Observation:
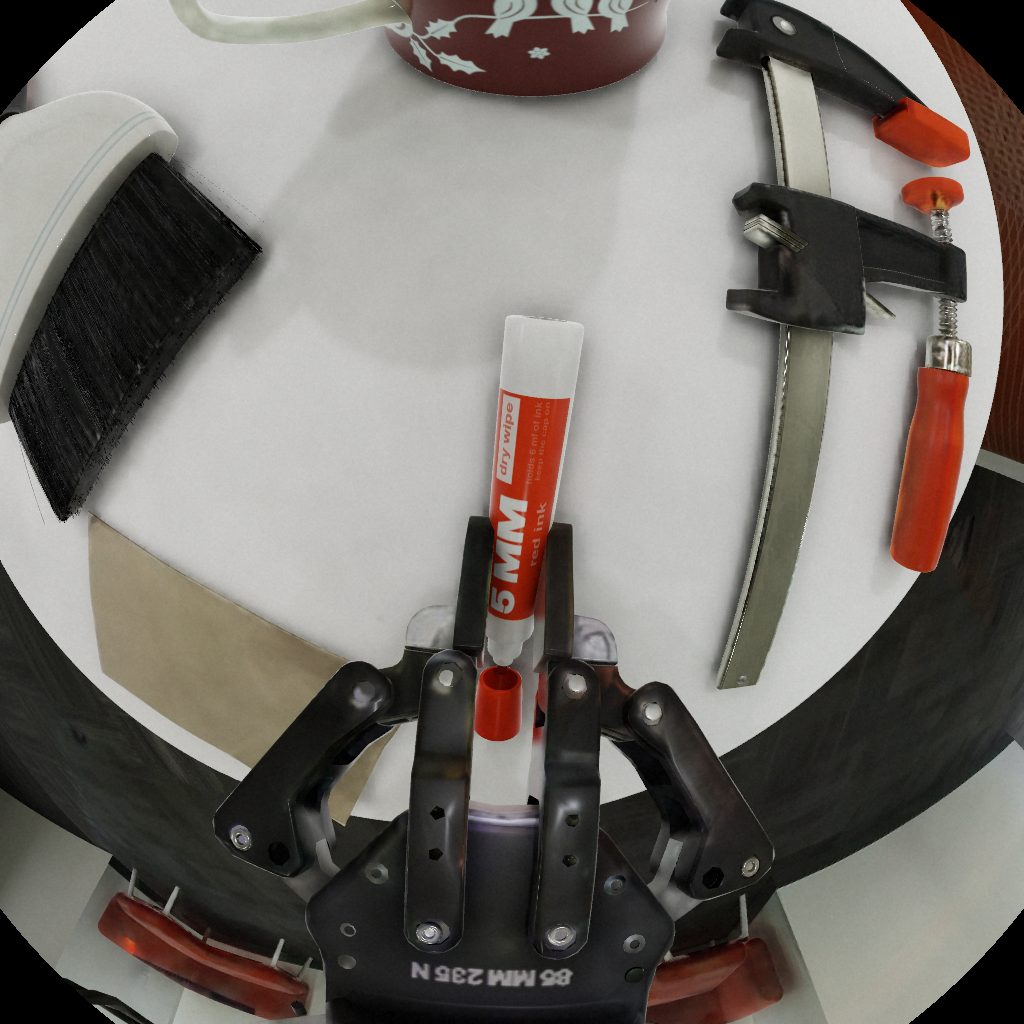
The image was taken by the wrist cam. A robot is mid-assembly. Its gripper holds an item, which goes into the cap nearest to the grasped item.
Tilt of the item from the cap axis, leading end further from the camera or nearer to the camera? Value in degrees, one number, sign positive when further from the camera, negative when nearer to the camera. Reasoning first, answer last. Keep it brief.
If it were straight, the item would be seen about 50° from end-on
It's seen about 42° from end-on
Its back end leans 50 - 42 = 8° nearer to the camera, so its leading end points further from the camera
Answer: +8

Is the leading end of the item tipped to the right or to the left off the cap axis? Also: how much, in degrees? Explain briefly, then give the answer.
Leading end at (501,671)
50 mm back along its center line: (517,550)
If it were straight, that would be at (512,539)
The difference has a component of 5.3 px to the right
At about 3.52 px/mm, that's 5.3 / 3.52 = 1.5 mm
Its back end leans asin(1.5 / 50) = 2° that way, so its leading end points to the left
Answer: Left, 2°
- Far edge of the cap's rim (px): (501,667)
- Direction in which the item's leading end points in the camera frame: [-0.10, 0.88, 0.46]
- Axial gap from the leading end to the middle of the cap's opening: 1.7 mm
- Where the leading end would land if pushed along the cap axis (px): (501,675)
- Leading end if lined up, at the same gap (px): (500,675)
